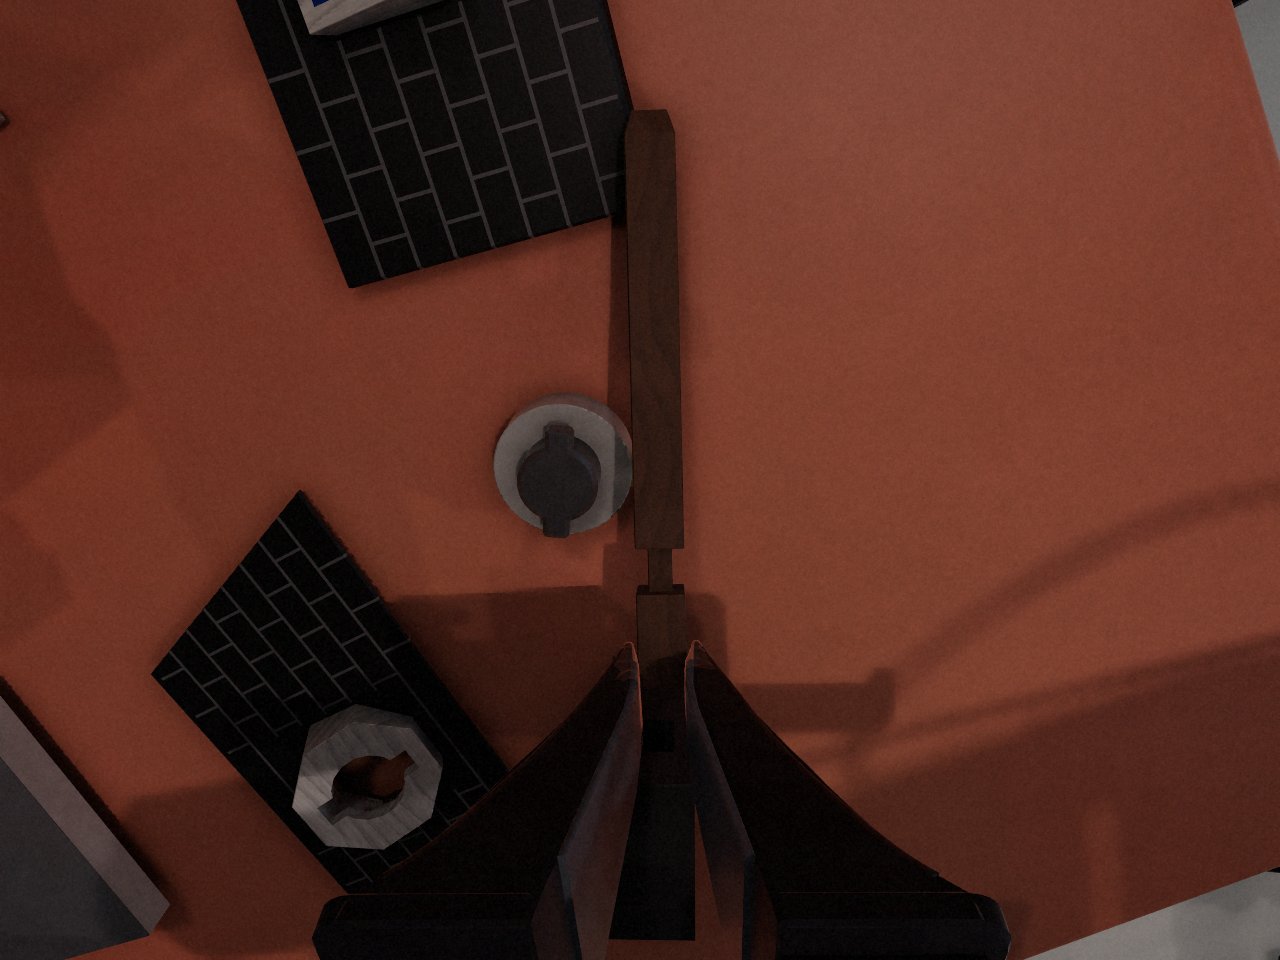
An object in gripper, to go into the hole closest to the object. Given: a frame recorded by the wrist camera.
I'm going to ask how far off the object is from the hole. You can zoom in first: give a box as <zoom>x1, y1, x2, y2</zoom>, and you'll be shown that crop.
<zoom>490, 430, 920, 860</zoom>
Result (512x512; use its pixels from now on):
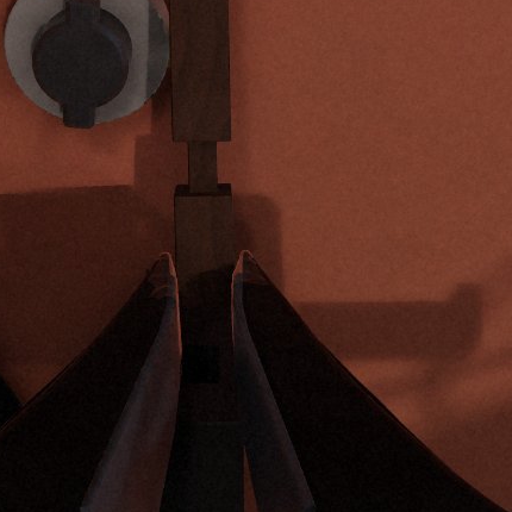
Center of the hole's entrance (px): (191, 363)
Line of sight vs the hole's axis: 50.7°
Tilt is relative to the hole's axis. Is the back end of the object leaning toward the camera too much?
No
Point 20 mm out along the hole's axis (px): (188, 276)
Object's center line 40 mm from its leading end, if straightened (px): (201, 91)
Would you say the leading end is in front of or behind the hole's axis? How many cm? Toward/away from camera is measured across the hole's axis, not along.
In front, 0.9 cm
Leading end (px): (206, 299)
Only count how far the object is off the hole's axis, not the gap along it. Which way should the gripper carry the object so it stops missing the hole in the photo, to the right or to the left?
It should carry it to the left.
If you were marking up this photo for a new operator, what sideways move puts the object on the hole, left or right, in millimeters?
Left, 3 mm
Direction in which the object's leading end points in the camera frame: [0.03, 1.00, 0.07]
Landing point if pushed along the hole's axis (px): (208, 396)
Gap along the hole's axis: 2.2 cm
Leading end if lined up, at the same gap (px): (188, 269)
